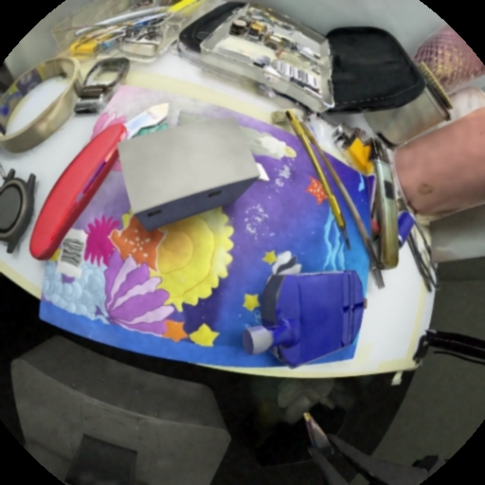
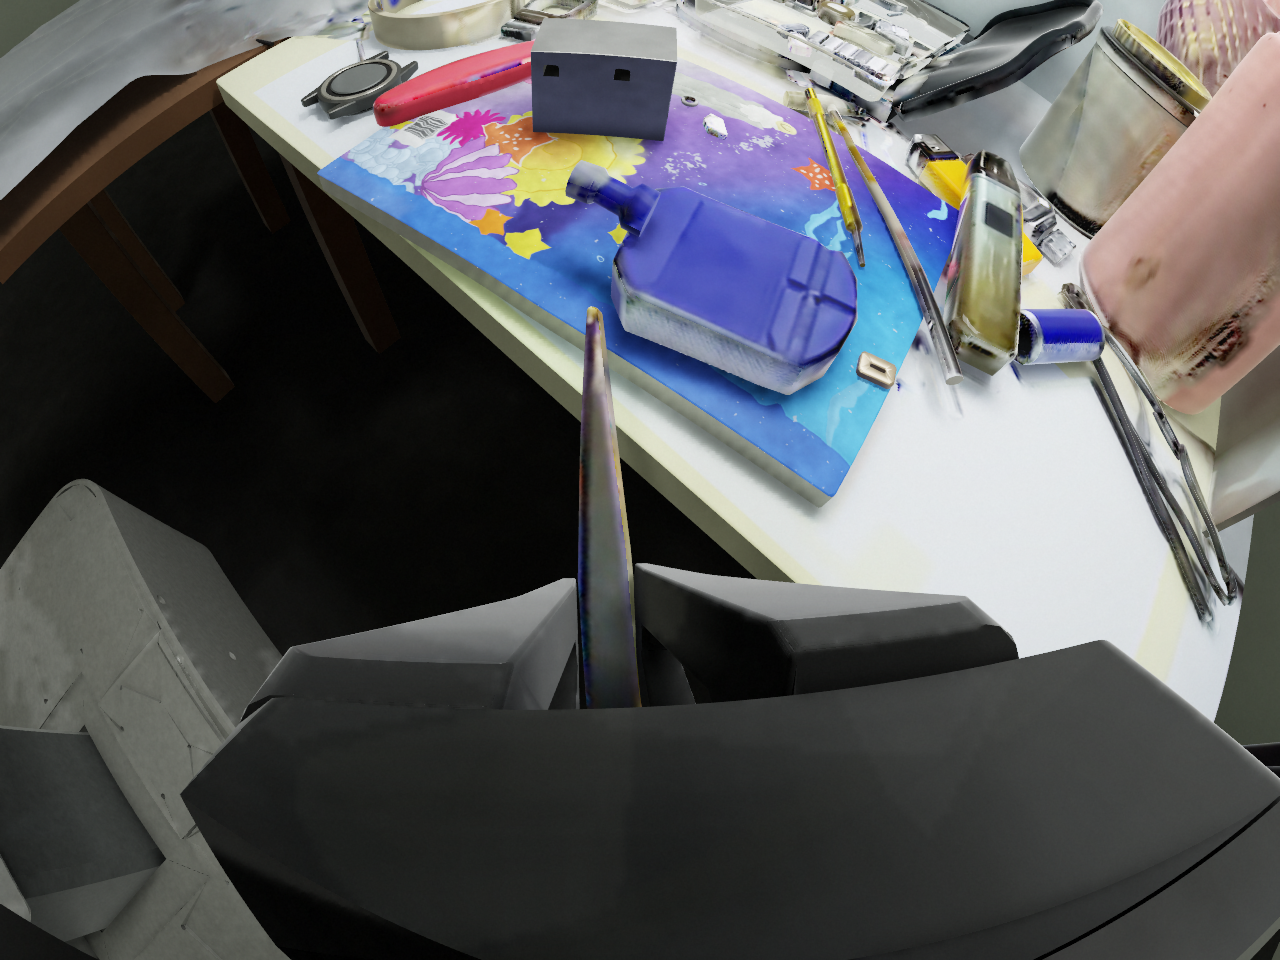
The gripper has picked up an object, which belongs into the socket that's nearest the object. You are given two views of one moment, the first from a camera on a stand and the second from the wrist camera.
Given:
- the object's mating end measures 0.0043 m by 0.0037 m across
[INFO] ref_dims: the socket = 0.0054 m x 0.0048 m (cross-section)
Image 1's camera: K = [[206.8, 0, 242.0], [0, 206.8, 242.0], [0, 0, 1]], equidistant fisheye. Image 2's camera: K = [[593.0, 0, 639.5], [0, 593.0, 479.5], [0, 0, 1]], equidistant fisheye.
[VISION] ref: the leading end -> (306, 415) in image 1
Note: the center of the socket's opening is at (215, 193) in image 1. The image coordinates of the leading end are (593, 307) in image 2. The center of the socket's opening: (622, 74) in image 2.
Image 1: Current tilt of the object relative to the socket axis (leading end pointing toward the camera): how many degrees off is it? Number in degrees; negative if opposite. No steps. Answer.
15
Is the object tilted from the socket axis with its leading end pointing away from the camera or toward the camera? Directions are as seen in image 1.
toward
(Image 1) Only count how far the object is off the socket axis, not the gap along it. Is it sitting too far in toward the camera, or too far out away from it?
Too far in toward the camera
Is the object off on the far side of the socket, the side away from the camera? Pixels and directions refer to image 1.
No
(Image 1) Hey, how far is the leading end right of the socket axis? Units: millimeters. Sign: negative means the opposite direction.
1.6
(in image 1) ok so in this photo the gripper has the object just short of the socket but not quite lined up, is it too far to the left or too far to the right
too far to the right
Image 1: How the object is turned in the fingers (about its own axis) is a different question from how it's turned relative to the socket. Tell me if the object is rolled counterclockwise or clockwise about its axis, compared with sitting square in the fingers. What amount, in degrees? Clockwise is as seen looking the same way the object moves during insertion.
21° counterclockwise
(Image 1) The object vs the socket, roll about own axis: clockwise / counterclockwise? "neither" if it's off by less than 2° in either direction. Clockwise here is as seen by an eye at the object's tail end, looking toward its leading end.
counterclockwise
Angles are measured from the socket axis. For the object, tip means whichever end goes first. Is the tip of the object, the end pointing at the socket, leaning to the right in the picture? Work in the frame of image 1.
No
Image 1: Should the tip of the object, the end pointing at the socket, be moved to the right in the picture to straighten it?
Yes
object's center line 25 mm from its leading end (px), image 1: (313, 428)
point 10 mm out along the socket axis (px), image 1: (224, 217)
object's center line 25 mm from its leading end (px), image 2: (599, 422)
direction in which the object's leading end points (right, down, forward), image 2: [-0.06, -0.99, 0.13]
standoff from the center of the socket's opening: 111.1 mm
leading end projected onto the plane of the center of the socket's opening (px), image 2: (622, 58)
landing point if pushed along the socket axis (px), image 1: (217, 187)
